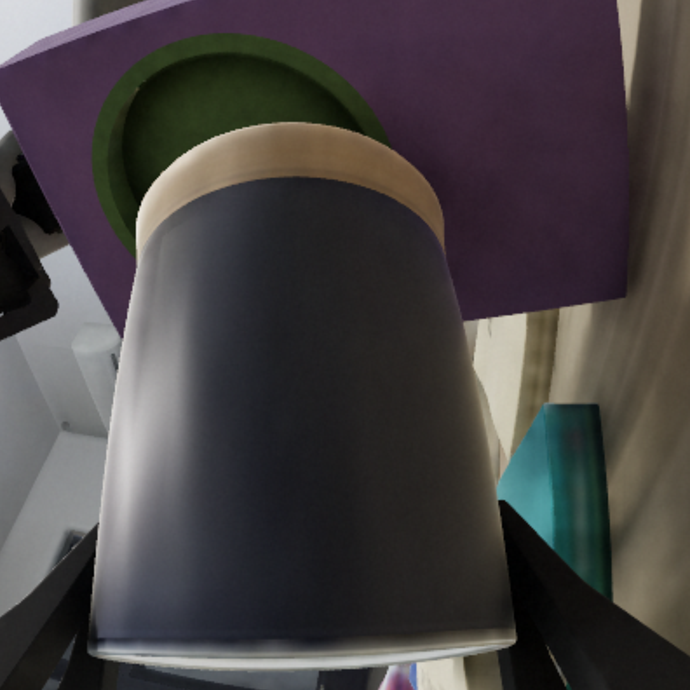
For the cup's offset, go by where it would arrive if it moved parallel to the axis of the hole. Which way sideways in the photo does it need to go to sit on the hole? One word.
left

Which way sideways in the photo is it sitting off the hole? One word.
right

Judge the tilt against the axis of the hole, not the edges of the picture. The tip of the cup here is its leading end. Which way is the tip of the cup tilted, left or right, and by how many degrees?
Left, 14 degrees

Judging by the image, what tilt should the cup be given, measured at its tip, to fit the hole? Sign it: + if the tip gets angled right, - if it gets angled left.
14°

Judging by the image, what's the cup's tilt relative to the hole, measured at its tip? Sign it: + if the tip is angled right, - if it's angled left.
-14°

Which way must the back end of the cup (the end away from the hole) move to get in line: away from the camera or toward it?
Toward it
